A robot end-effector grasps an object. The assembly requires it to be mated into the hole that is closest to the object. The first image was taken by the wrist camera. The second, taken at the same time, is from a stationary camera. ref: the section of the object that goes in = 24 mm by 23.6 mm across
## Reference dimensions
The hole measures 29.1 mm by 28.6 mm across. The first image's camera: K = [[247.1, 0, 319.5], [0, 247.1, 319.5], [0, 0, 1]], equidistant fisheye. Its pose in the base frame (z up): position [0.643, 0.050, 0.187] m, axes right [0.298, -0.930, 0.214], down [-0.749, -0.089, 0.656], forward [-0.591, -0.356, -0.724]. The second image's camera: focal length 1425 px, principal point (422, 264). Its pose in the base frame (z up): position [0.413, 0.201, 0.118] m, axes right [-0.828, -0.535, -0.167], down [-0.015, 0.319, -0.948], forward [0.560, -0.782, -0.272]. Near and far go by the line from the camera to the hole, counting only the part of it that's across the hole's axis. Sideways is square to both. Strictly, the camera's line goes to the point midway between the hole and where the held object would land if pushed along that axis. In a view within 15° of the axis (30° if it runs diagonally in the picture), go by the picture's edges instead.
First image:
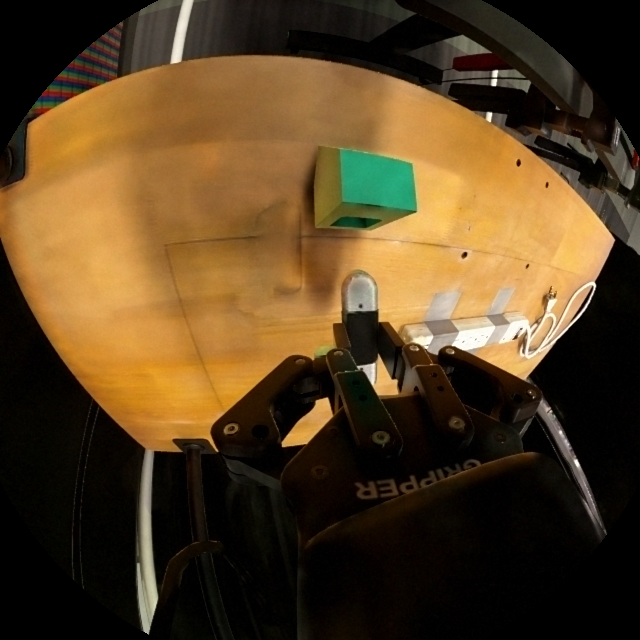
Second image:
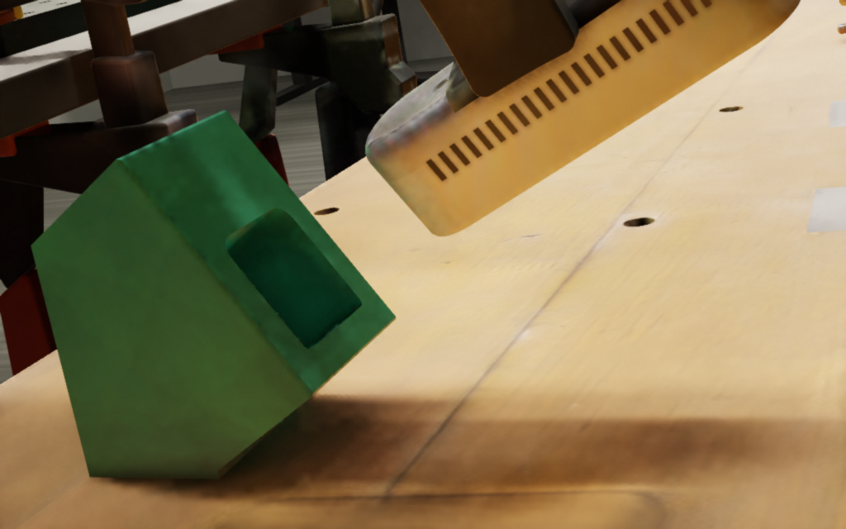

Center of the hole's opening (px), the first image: (355, 222)
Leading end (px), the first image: (357, 270)
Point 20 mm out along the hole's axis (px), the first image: (356, 252)
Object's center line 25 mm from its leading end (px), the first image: (359, 307)
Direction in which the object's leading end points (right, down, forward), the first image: [-0.07, -0.96, -0.28]
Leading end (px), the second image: (397, 186)
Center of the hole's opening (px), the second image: (294, 274)
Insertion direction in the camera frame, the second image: [-0.68, 0.55, 0.48]
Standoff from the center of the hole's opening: 32.4 mm
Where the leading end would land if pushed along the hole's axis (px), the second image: (295, 273)
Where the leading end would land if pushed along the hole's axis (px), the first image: (356, 222)
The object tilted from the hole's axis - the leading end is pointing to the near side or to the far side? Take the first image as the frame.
Near side
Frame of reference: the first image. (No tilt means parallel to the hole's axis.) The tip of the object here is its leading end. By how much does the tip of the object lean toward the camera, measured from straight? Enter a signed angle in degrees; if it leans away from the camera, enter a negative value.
7°
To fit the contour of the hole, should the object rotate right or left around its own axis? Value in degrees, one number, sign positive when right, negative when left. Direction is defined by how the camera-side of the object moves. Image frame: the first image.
18
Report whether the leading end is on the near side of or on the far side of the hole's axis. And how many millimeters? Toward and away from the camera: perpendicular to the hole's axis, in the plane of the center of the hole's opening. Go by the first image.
0.2 mm to the far side
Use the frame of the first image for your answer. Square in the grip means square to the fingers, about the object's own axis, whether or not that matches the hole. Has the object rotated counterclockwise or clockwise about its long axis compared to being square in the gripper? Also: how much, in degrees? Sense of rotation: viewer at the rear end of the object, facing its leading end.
6° counterclockwise
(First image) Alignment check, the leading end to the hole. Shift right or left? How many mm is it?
0.6 mm left
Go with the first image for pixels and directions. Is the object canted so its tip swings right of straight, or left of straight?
Left
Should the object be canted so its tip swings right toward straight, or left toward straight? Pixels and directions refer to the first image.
Right
